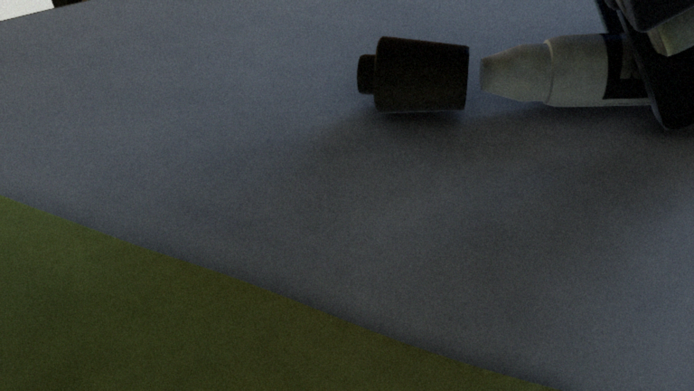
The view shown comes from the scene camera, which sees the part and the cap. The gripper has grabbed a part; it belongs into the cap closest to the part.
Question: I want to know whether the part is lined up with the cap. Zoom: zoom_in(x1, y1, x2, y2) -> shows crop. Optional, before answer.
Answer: zoom_in(394, 0, 694, 300)
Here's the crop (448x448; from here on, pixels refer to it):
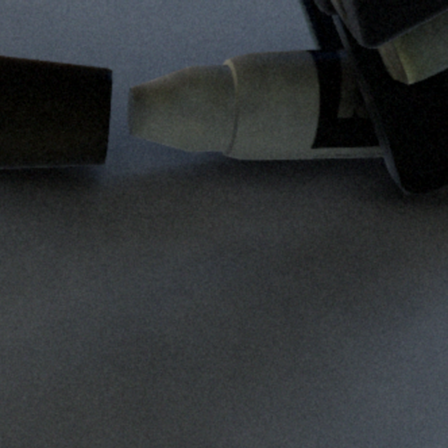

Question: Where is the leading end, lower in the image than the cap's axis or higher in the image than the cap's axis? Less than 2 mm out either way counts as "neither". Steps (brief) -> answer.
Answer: Leading end at [130, 111], cap at [108, 117]
Gap along the axis ≈ 3.6 mm
Pushed straight in, it lands at [109, 110]
Its miss has a component of 6.6 px toward the top of the picture
Scale that way ≈ 5.96 px/mm
Offset = 6.6 / 5.96 = 1.1 mm
Final answer: neither

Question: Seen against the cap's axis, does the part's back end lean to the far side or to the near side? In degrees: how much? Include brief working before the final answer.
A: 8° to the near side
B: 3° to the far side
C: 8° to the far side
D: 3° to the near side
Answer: If it were straight, the part would be seen about 90° from end-on
It's seen about 98° from end-on
Its back end leans 98 - 90 = 8° to the far side, so its leading end points to the near side
Final answer: C

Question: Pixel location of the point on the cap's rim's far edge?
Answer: [109, 117]

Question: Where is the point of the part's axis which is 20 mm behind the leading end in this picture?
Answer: [249, 107]

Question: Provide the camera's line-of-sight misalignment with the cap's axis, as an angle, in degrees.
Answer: 89°

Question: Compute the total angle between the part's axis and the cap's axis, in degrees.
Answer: 9°
